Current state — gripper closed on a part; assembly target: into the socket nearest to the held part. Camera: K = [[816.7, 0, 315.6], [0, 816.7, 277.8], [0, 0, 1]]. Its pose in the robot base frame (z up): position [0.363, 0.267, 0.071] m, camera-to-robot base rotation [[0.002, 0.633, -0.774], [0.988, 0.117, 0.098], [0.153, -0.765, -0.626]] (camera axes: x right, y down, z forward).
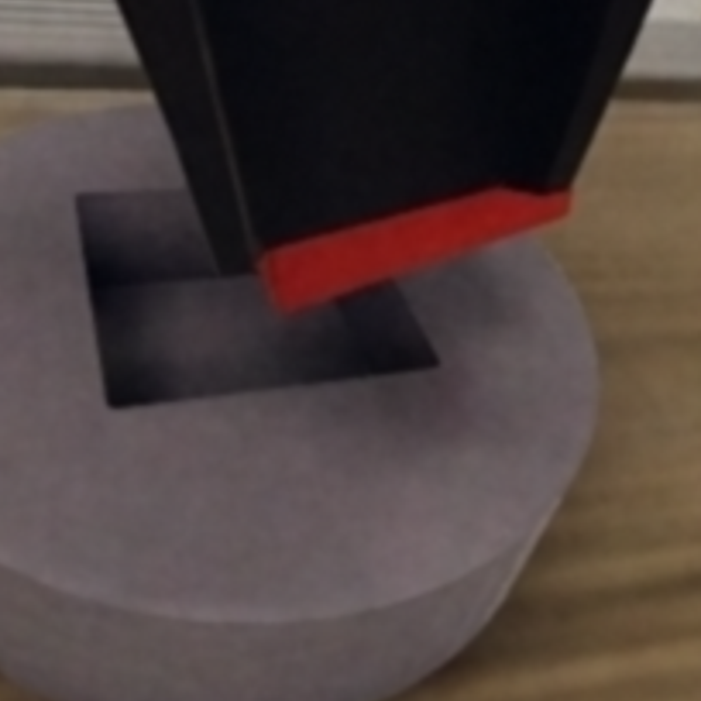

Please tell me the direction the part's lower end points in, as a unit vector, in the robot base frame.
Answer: [-0.13, 0.23, -0.97]
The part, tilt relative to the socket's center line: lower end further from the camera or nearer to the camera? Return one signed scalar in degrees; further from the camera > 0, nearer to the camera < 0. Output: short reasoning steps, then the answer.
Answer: If it were straight, the part would be seen about 59° from end-on
It's seen about 51° from end-on
Its back end leans 59 - 51 = 8° nearer to the camera, so its lower end points further from the camera
So: +8
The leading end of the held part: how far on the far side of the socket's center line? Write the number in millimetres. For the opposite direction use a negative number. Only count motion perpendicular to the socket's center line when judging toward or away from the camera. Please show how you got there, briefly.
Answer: Lower end at [365, 172], socket at [244, 273]
Gap along the axis ≈ 9.9 mm
Pushed straight in, it lands at [348, 249]
Its miss has a component of 41.7 px further from the camera
Scale that way ≈ 5.84 px/mm
Offset = 41.7 / 5.84 = 7.1 mm
So: +7.1
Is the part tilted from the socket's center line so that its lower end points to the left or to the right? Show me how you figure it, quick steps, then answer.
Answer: Lower end at [365, 172]
10 mm back along its center line: [361, 88]
If it were straight, that would be at [385, 82]
The difference has a component of 23.2 px to the left
At about 10.78 px/mm, that's 23.2 / 10.78 = 2.2 mm
Its back end leans asin(2.2 / 10) = 13° that way, so its lower end points to the right
So: right
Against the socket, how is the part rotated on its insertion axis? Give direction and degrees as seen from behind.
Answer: Anticlockwise 4°
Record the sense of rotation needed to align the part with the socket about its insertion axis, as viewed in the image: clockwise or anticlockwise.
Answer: clockwise
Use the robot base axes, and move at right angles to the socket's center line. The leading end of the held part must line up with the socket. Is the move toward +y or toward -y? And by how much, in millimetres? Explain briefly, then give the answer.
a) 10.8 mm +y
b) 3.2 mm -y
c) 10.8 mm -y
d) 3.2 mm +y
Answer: Move to the right ≈ -10.2 mm, along [0.09, 1.00, 0.00]
Move further from the camera ≈ -7.1 mm, along [-1.00, 0.09, 0.00]
y: -10.2 × 1.0 + -7.1 × 0.09 = -10.8 mm
So: c
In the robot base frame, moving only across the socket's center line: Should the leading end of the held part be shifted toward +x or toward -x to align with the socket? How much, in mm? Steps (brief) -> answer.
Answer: Move to the right ≈ -10.2 mm, along [0.09, 1.00, 0.00]
Move further from the camera ≈ -7.1 mm, along [-1.00, 0.09, 0.00]
x: -10.2 × 0.09 + -7.1 × -1.0 = 6.2 mm
So: +x, 6.2 mm
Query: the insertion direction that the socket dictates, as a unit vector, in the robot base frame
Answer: [0.00, 0.00, -1.00]
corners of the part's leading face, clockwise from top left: [190, 134], [428, 65], [572, 218], [280, 319]
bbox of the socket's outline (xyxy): [73, 181, 443, 410]
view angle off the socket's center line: 51 degrees
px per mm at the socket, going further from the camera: 6.3
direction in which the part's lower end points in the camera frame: [0.08, 0.69, 0.72]
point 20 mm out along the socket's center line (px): [267, 95]
